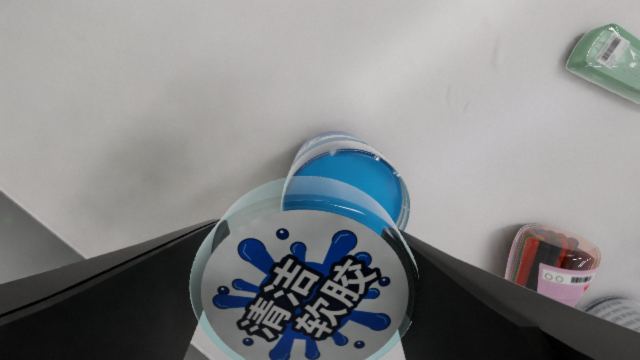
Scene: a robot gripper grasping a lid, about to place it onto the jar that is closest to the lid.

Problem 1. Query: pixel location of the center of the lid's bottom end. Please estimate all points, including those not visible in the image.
(307, 266)
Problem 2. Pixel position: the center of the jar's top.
(345, 214)
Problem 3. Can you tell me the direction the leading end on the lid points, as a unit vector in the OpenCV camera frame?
[-0.01, -0.31, 0.95]
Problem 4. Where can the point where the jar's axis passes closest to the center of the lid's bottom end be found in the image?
(358, 259)
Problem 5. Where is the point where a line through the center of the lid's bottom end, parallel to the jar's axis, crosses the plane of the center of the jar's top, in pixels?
(309, 219)
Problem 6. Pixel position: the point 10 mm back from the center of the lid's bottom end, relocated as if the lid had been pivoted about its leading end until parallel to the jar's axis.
(306, 287)
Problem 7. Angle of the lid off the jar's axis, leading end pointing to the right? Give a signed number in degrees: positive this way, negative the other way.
1
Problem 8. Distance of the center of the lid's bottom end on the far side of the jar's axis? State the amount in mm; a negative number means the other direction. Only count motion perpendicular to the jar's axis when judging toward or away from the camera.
0
